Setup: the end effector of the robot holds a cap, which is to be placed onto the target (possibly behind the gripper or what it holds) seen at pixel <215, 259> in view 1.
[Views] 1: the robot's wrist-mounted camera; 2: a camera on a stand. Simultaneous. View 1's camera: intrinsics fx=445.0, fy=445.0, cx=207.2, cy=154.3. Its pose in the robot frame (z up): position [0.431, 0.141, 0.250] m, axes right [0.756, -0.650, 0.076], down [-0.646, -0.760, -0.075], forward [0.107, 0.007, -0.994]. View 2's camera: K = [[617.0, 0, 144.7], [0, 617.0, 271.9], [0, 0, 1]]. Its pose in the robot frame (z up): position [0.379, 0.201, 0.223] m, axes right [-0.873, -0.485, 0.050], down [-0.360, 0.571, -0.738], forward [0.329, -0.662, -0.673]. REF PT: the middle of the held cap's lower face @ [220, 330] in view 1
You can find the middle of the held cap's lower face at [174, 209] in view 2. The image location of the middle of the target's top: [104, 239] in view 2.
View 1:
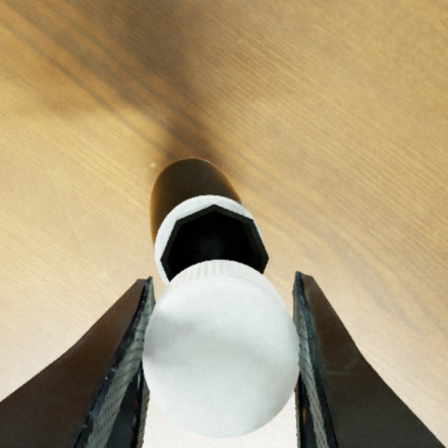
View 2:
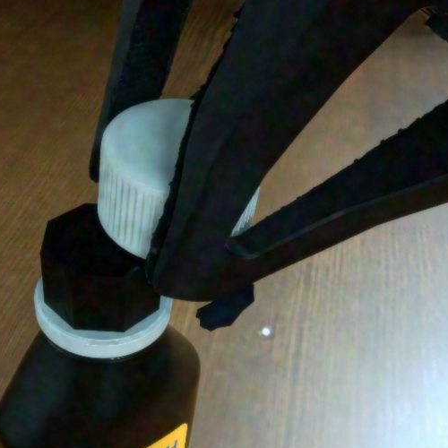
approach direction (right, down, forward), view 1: [-0.08, 0.07, 0.99]
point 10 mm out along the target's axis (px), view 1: [219, 266]
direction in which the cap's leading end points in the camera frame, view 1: [0.01, 0.09, 1.00]
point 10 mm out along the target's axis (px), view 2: [104, 197]

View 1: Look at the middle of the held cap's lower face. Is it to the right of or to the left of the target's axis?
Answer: right

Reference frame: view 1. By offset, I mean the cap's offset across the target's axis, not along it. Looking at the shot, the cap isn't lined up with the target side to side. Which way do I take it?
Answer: Left
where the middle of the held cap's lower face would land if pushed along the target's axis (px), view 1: [218, 325]

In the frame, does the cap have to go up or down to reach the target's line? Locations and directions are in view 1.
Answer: It has to go up in the frame.

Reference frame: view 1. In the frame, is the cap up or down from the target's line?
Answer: It's down from the line in the frame.

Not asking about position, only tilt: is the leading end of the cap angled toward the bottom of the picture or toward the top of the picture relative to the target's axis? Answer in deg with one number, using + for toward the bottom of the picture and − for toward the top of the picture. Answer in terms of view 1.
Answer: +1

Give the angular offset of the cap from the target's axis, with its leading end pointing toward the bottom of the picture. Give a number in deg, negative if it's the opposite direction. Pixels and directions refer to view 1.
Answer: +1
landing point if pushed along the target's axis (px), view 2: [173, 224]
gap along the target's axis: 3.7 mm

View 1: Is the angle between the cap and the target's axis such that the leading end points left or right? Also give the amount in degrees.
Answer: right, 5°

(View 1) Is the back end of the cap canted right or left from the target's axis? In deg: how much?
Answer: left, 5°
